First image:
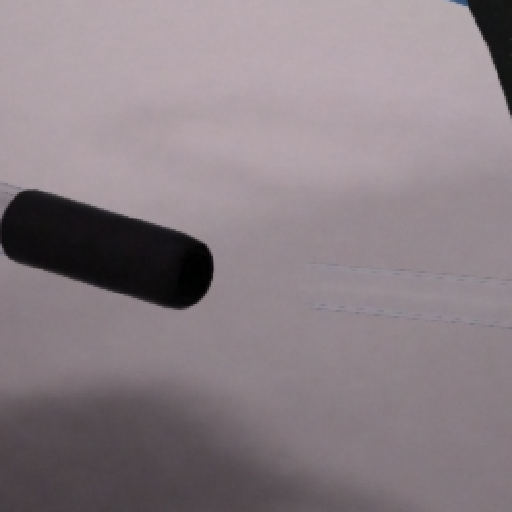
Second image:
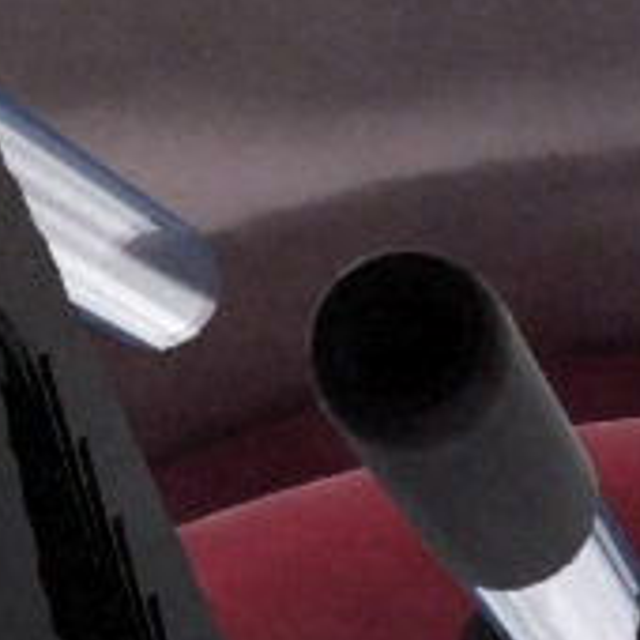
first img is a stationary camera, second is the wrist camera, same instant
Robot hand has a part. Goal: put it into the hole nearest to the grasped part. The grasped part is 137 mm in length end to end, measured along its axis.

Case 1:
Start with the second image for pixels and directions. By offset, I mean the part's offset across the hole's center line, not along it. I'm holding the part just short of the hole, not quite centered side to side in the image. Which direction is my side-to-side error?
Leftward.
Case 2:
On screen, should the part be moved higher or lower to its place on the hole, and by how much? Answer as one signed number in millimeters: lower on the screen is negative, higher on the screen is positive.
+1 mm
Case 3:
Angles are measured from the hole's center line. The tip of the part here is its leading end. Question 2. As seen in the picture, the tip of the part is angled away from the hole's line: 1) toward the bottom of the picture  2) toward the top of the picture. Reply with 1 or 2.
2
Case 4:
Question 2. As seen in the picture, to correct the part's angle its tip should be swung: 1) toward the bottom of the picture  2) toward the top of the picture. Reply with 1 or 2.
1
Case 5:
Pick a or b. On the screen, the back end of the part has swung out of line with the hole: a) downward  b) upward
a
